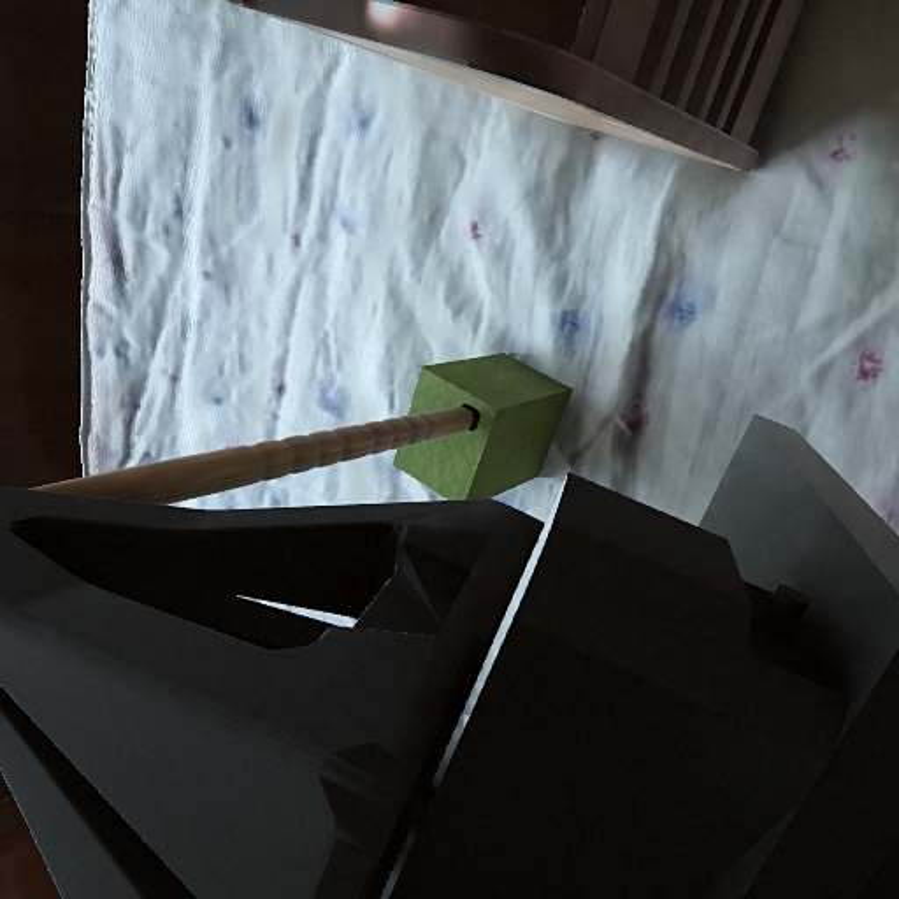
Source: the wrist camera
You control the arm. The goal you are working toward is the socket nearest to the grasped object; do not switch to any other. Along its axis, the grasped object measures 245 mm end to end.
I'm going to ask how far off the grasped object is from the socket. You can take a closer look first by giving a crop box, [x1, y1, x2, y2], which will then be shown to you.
[370, 320, 550, 500]
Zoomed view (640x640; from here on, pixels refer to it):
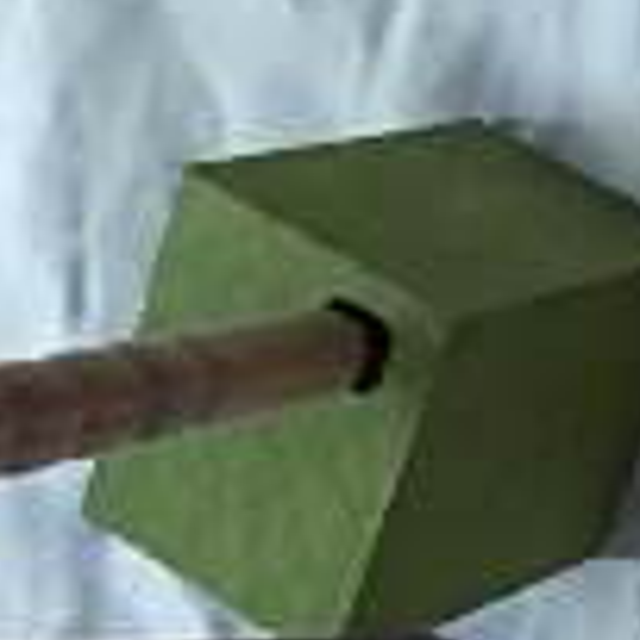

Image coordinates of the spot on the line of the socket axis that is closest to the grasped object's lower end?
(330, 352)

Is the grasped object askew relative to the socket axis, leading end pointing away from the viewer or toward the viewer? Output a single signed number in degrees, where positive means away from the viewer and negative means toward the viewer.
8

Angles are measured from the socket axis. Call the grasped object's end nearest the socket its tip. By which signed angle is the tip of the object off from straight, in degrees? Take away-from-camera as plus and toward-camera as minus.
+8°

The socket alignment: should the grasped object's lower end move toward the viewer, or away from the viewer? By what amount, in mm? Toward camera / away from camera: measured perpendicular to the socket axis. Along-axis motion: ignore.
0.1 mm toward

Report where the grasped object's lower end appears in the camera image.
(329, 350)

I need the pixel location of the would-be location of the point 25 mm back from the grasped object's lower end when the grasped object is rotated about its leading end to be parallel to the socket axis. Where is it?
(155, 398)

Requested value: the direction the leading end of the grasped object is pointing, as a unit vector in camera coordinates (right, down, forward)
[0.46, -0.13, 0.88]

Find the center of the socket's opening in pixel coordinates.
(351, 346)

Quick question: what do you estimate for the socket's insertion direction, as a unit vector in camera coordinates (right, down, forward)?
[0.57, -0.19, 0.80]

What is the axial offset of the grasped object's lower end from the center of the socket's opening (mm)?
3.4
